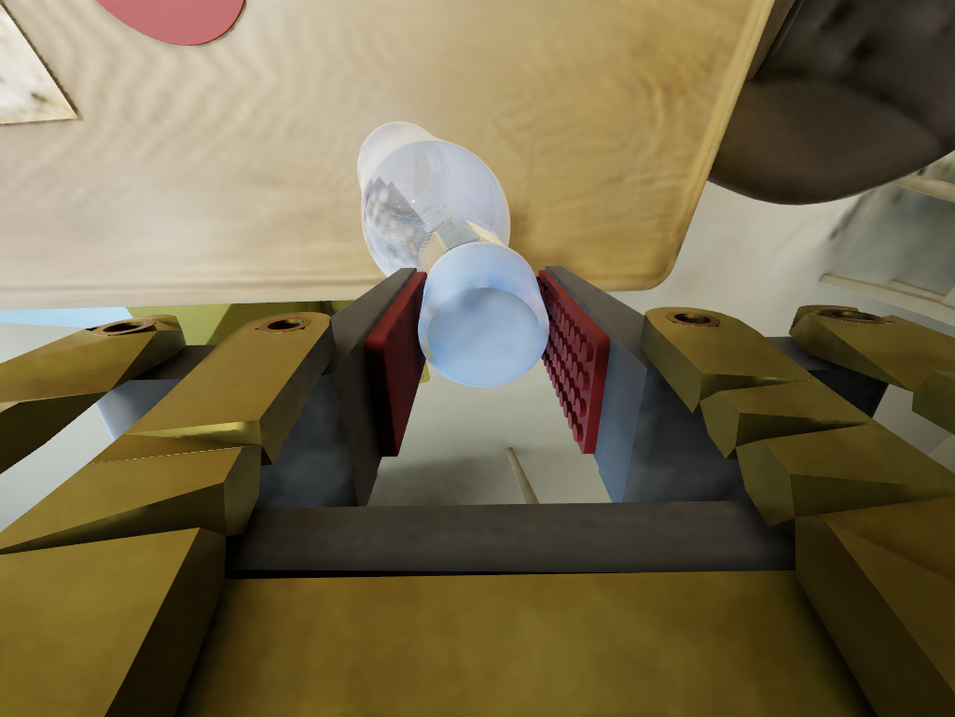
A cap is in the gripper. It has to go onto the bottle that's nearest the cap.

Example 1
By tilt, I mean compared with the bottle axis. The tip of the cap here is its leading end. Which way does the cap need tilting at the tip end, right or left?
Left

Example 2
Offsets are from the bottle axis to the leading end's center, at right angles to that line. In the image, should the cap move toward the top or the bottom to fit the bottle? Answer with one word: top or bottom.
top

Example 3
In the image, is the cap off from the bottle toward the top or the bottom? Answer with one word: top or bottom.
bottom

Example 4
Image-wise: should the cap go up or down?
Up
